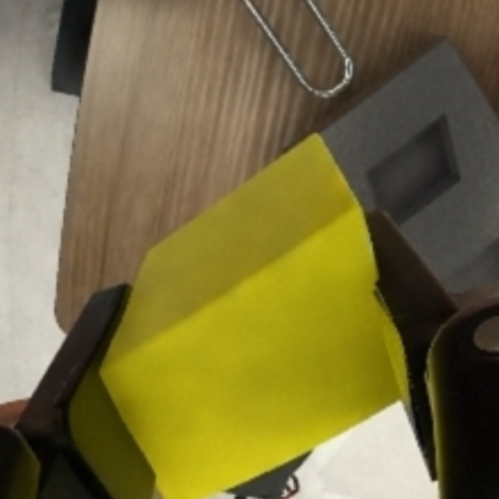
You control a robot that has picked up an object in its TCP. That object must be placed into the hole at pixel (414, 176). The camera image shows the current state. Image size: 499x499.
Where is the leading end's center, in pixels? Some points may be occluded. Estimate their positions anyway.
(252, 260)
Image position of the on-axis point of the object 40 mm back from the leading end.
(251, 392)
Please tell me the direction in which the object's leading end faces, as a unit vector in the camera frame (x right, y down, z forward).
[0.03, -0.19, 0.98]
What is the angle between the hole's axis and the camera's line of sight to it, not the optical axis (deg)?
22 deg
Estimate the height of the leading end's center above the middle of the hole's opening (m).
0.1151 m
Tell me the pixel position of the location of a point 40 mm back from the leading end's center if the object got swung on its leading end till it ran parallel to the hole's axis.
(251, 386)
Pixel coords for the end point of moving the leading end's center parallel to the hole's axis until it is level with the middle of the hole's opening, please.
(252, 143)
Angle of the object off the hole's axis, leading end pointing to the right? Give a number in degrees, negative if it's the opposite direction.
0
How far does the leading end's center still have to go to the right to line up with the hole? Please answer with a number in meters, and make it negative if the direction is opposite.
0.0671
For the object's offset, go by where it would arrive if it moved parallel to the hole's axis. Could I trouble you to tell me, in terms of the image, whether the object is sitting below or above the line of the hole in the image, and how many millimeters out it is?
Above, 13.7 mm
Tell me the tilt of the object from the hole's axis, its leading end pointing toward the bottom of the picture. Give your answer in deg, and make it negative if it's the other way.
-1
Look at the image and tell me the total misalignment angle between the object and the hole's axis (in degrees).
1 deg
